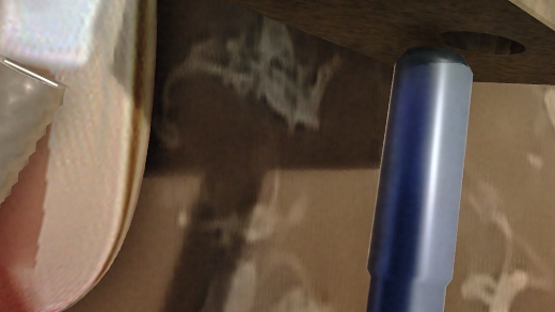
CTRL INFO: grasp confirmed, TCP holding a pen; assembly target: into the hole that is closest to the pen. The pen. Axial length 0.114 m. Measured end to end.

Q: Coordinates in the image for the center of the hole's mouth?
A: [481, 43]
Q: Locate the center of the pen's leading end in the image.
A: [435, 55]
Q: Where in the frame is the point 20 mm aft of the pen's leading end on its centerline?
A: [420, 178]
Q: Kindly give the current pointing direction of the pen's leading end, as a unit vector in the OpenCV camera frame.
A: [0.12, -0.96, 0.23]
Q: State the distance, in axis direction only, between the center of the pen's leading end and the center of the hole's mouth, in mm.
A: 3
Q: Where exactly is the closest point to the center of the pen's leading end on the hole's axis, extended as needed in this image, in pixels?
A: [478, 62]
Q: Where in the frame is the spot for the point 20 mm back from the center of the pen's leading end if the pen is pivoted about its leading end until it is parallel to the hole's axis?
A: [417, 179]
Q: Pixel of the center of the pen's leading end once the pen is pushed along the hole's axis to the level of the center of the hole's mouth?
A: [438, 36]
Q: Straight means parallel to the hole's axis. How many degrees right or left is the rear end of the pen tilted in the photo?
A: 1.7° right.
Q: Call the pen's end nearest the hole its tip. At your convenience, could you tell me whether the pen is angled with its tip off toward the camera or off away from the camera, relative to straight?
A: Away
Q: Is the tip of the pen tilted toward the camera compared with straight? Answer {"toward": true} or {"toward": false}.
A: {"toward": false}
